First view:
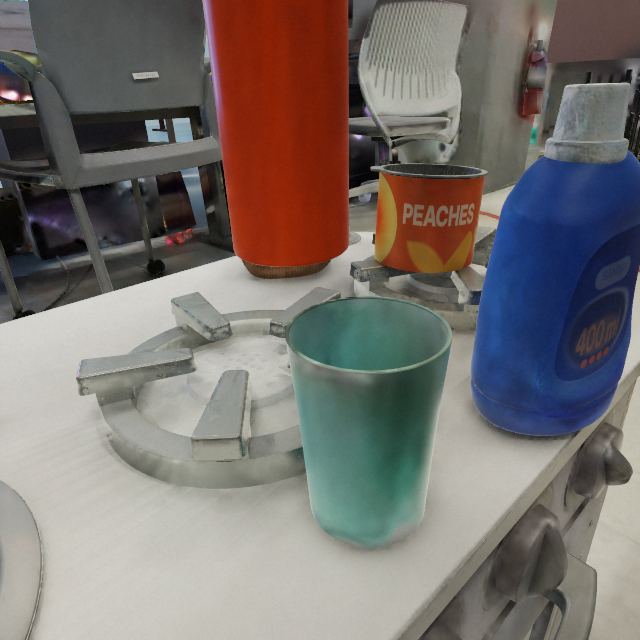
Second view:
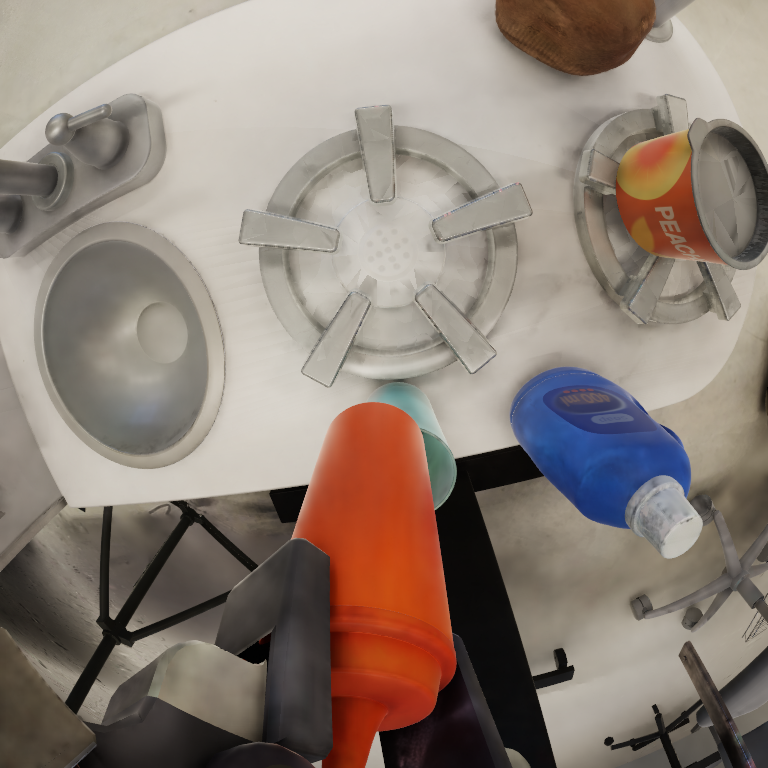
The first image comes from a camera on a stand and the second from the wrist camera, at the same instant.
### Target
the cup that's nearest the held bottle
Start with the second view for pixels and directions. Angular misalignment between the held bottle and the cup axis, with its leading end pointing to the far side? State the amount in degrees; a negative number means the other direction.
-1
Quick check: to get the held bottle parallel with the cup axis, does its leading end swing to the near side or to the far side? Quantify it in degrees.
1° to the far side
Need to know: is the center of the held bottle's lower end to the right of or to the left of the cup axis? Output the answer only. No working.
Left
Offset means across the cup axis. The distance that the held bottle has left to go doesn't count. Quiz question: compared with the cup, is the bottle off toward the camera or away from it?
Toward it
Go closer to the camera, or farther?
Farther.
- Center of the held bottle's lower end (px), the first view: (291, 247)
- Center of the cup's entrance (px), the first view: (367, 328)
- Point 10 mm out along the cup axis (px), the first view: (367, 296)
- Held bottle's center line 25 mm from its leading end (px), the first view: (286, 160)
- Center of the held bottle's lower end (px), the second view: (374, 446)
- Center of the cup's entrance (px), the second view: (400, 477)
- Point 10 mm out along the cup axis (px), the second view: (401, 490)
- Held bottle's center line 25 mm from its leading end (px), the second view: (370, 488)
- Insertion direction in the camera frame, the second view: [0.01, -0.32, 0.95]
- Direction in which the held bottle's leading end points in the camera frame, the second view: [0.02, -0.34, 0.94]
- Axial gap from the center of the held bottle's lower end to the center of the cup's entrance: 19.6 mm
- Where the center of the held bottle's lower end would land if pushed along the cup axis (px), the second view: (376, 423)
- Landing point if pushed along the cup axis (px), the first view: (295, 307)
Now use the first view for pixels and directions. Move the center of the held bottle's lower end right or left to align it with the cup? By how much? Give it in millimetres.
21.1 mm right
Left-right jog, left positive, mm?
-21.1 mm
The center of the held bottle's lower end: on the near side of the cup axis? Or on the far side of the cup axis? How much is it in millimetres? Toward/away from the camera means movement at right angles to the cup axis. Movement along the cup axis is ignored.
15.9 mm to the far side
